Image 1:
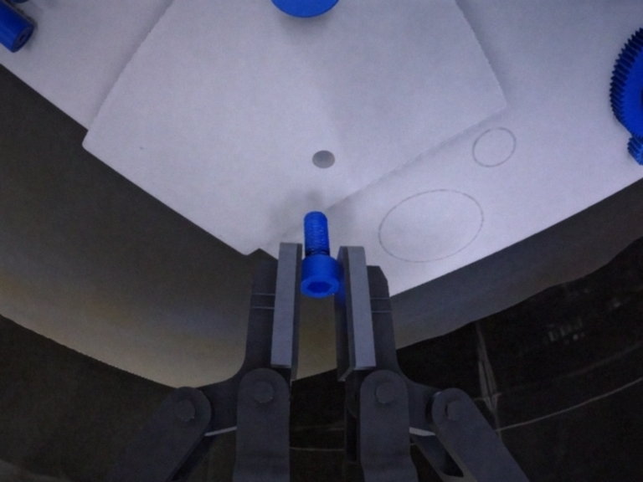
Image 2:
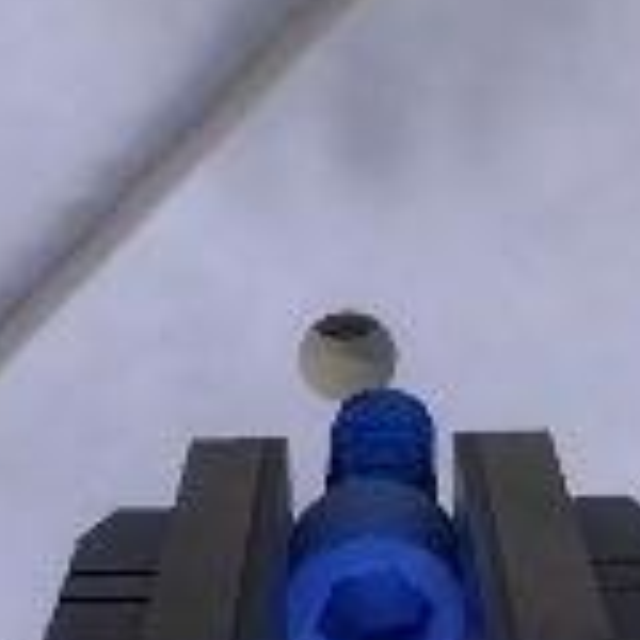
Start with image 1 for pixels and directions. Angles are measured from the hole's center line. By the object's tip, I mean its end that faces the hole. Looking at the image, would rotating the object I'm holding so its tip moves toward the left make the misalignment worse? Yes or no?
Yes

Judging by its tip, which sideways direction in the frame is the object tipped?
Left

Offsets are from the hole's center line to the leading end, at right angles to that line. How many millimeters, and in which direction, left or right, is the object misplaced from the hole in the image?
2.8 mm, left

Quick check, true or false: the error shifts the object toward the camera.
False

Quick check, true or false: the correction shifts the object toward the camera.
True

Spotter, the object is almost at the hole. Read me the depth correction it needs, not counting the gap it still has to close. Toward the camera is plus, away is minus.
+5.8 mm
